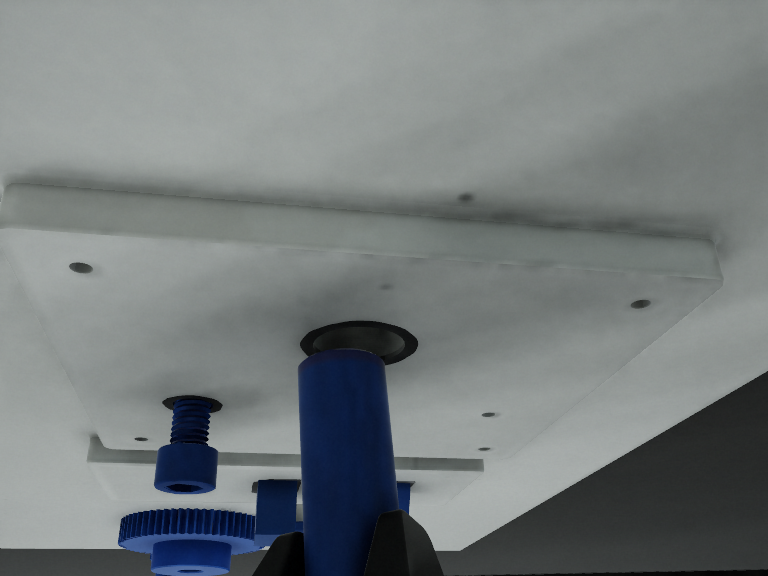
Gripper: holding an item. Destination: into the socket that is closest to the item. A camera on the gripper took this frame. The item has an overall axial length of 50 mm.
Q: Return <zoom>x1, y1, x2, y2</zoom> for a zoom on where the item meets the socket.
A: <zoom>140, 206, 510, 576</zoom>
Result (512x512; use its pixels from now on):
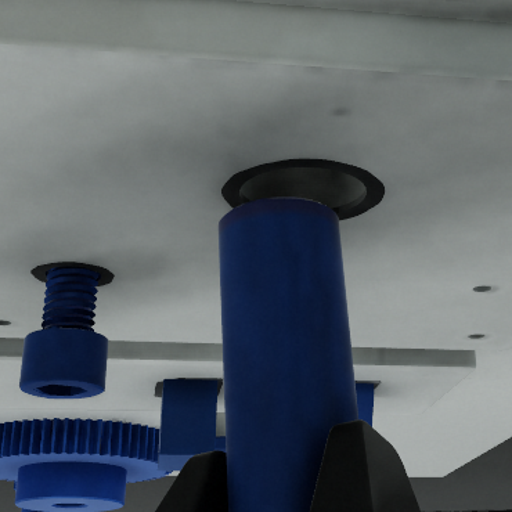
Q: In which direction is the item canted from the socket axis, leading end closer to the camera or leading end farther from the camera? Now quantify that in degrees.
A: 3° farther
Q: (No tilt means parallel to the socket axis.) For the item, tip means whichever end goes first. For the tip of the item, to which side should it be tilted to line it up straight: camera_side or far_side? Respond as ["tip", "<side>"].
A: ["tip", "camera_side"]
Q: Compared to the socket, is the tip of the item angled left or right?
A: Left.
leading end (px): [278, 221]
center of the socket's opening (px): [303, 193]
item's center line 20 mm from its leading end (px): [287, 369]
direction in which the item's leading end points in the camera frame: [-0.08, -0.86, 0.51]
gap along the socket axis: 4 mm
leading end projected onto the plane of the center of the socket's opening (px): [278, 193]
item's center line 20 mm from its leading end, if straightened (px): [277, 372]
